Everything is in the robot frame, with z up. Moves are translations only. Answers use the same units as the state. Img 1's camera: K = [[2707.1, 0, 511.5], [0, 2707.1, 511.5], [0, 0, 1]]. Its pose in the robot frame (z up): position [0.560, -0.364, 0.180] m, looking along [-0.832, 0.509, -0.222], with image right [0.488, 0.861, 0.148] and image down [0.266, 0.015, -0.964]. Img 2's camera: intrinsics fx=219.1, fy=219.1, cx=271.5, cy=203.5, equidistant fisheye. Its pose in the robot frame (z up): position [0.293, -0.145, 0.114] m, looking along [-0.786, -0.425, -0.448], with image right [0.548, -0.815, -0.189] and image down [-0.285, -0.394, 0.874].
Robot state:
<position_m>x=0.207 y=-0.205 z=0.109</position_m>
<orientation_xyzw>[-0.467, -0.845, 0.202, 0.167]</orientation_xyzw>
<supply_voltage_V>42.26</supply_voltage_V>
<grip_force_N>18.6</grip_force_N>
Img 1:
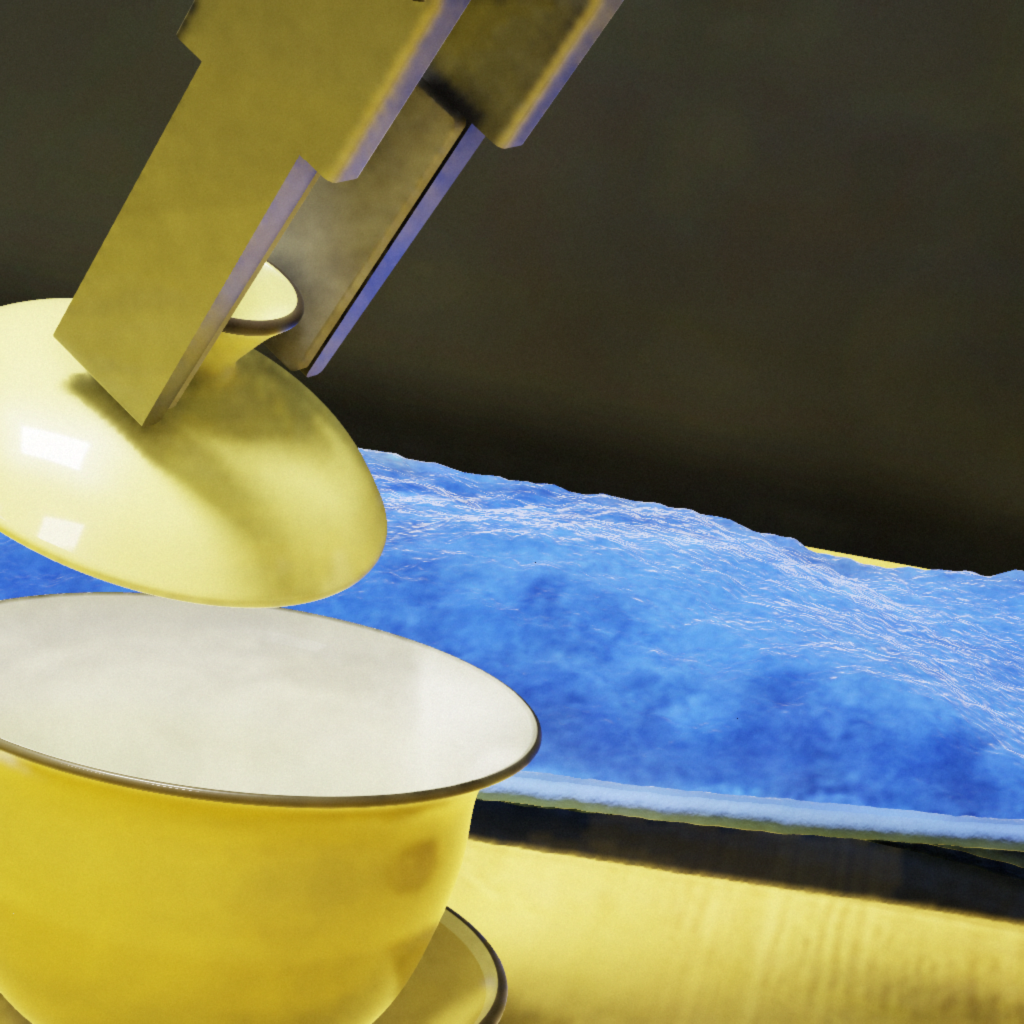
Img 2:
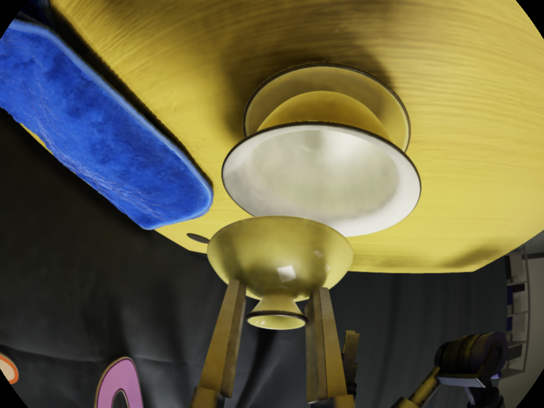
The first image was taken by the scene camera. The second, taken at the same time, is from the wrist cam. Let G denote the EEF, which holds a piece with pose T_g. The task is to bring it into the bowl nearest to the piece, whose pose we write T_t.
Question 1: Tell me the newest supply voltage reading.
42.26 V
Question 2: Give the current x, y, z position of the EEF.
x=0.207 y=-0.205 z=0.109
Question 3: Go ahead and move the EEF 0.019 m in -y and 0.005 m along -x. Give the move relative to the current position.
x=-0.005 y=-0.019 z=0.000
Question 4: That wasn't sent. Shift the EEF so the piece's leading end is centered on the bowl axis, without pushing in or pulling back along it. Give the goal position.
x=0.236 y=-0.201 z=0.109
